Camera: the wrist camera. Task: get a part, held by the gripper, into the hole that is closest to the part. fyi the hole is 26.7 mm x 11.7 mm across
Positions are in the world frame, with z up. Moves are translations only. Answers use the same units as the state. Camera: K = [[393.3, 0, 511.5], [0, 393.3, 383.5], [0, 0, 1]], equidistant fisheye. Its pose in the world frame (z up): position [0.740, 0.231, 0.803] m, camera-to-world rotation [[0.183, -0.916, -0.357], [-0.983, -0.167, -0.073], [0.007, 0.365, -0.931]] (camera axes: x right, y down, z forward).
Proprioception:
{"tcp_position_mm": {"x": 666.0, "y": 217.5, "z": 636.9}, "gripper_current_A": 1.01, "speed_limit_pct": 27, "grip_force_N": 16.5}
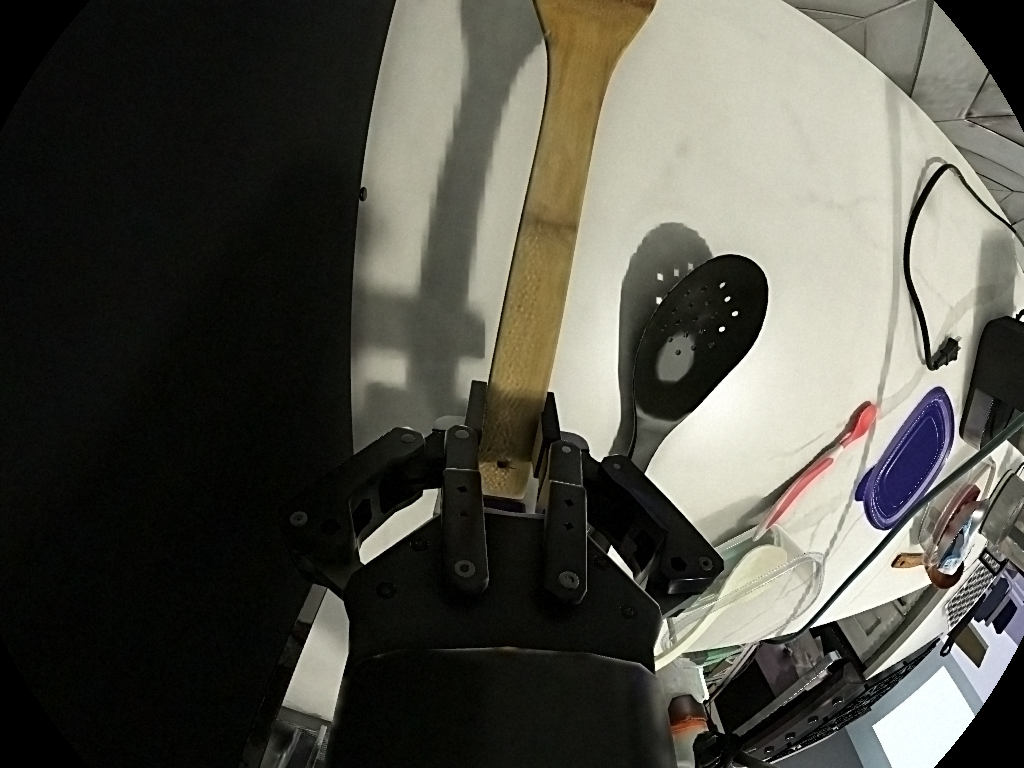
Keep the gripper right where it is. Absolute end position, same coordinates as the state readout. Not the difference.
{"x": 666.0, "y": 217.5, "z": 636.9}

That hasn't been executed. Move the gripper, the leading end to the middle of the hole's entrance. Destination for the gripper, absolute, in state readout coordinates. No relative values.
{"x": 663.4, "y": 218.1, "z": 645.6}

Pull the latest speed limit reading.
27%
